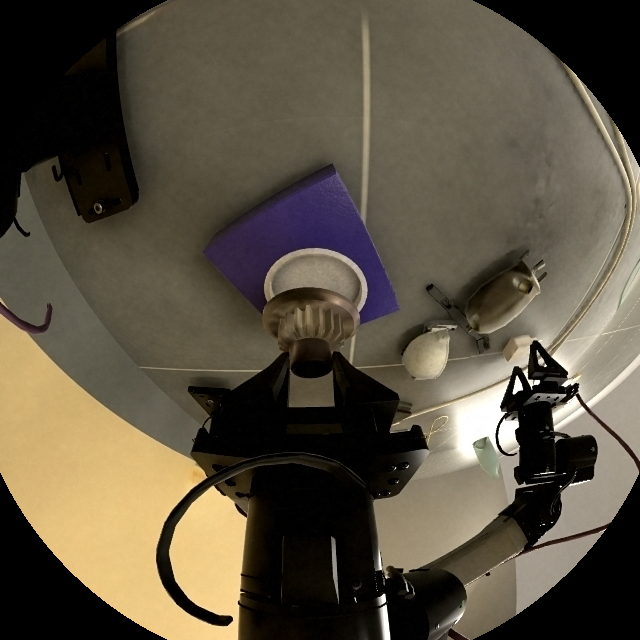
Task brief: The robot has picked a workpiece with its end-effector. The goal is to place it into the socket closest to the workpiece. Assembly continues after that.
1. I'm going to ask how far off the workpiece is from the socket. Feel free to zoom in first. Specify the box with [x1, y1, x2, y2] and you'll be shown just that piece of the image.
[220, 220, 410, 410]
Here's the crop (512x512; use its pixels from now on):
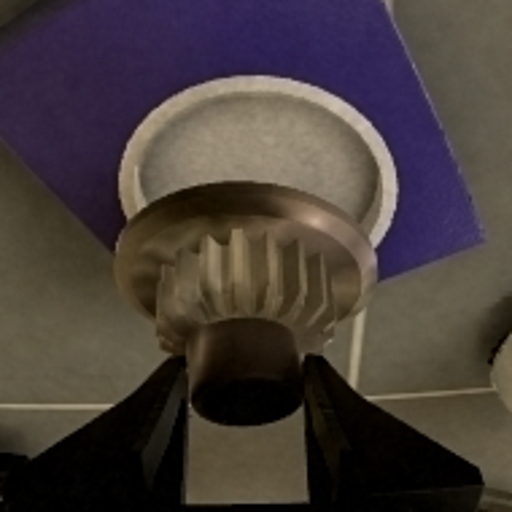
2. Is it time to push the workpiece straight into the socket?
No. Swing the workpiece's rear end 8° nearer to the camera, pivoting on its leading end. Shift the workpiece 4 mm to the right and 7 mm nearer to the camera. Then push it straight in.
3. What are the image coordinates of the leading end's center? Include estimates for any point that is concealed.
(246, 267)
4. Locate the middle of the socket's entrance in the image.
(259, 200)
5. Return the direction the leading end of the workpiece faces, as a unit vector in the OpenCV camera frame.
[-0.01, -0.81, 0.58]
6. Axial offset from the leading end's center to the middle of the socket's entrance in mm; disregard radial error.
23 mm
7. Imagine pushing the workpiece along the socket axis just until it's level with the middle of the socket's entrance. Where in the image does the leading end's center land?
(246, 217)
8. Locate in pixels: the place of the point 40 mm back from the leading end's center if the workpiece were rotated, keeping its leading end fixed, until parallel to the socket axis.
(246, 376)
